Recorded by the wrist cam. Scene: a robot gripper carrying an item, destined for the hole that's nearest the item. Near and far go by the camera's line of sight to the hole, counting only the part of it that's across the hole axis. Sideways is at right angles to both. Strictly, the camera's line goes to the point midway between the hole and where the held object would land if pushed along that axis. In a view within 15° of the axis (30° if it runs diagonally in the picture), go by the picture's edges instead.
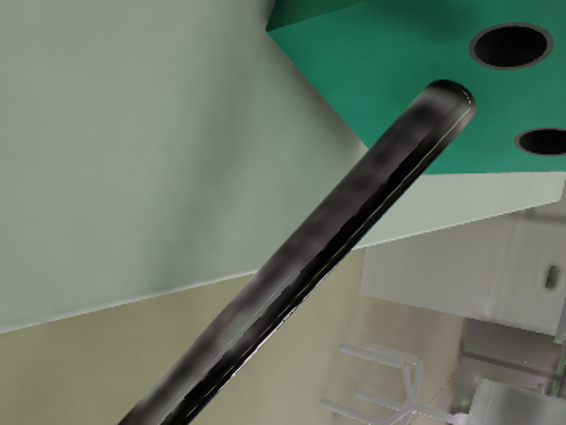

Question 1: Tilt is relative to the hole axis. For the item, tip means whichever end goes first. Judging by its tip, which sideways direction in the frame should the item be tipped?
Left

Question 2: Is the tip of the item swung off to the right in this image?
Yes.

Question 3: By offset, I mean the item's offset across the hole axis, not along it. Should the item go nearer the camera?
Yes

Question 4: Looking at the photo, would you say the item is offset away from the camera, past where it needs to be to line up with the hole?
Yes

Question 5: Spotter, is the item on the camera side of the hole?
No

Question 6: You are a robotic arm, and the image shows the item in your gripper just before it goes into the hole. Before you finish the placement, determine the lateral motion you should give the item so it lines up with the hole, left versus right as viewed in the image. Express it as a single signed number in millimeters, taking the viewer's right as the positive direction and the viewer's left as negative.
+6.4 mm
